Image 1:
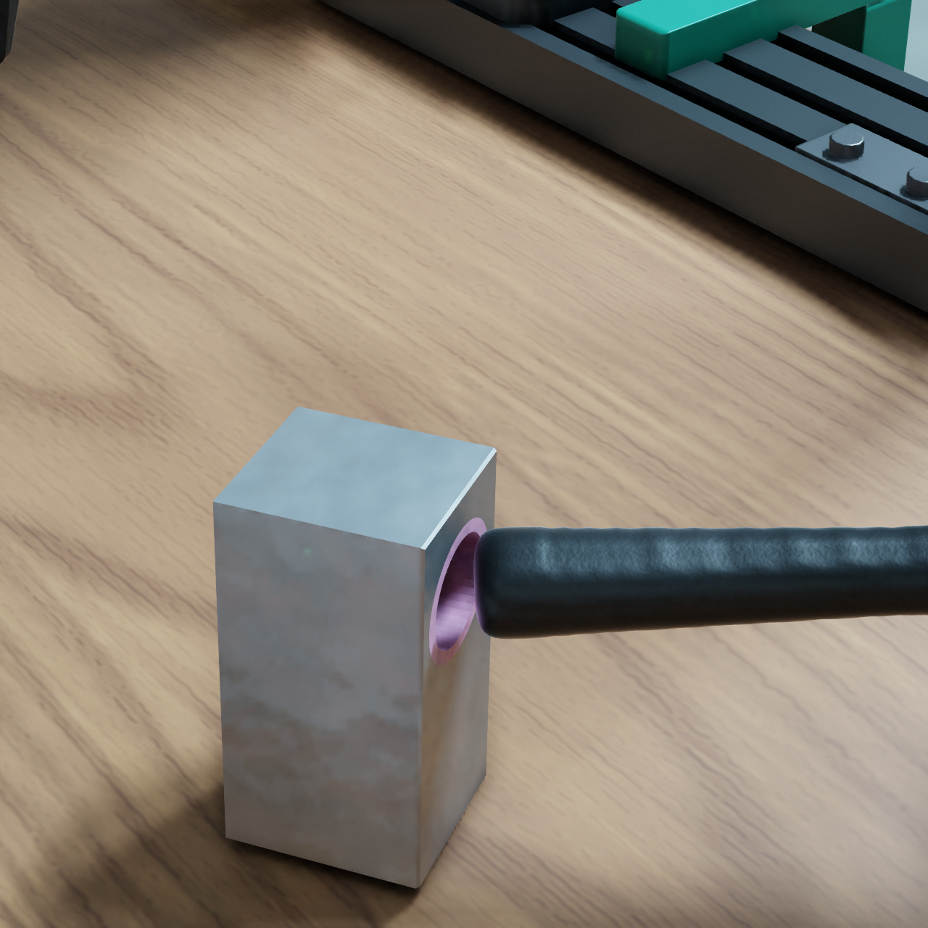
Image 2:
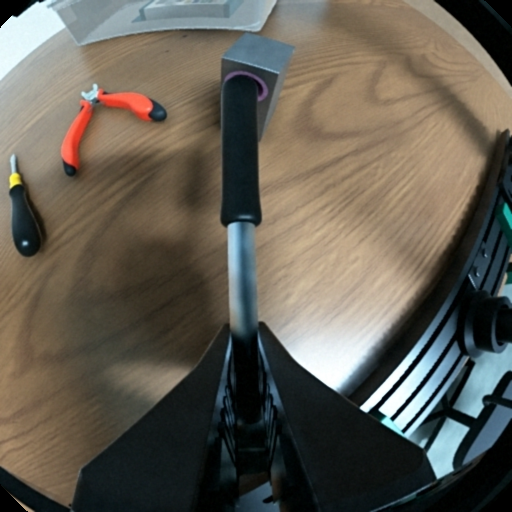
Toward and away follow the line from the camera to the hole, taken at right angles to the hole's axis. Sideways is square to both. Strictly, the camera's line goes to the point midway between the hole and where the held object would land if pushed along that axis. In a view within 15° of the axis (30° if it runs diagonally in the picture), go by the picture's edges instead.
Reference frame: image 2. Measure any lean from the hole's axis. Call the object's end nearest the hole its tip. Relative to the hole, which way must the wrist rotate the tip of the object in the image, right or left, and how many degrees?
Right, 20 degrees
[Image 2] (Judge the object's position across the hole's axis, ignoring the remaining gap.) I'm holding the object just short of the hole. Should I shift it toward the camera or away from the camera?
I should shift it away from the camera.
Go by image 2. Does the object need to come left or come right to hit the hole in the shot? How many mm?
Right, 4 mm
